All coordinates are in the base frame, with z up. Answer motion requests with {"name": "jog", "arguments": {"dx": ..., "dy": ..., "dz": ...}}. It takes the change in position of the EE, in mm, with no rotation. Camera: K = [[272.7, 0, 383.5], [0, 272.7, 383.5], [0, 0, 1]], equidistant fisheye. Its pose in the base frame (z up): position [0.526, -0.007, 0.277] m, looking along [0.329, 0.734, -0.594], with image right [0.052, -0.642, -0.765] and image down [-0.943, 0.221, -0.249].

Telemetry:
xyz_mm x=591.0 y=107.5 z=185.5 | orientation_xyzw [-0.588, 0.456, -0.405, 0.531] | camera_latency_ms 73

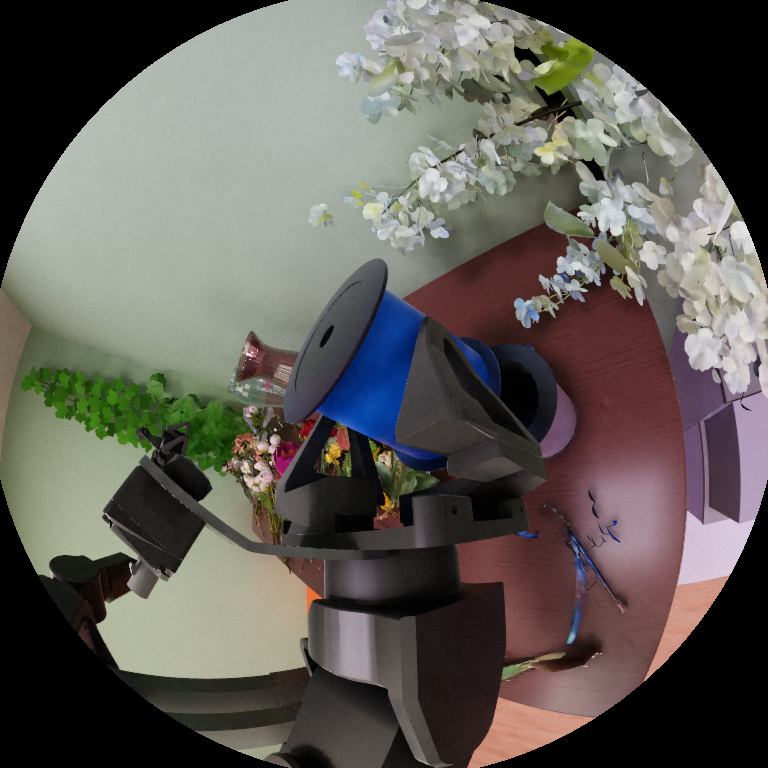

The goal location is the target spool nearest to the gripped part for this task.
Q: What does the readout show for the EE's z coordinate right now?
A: 185.5 mm

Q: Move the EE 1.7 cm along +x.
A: {"name": "jog", "arguments": {"dx": 17.0, "dy": 0.0, "dz": 0.0}}
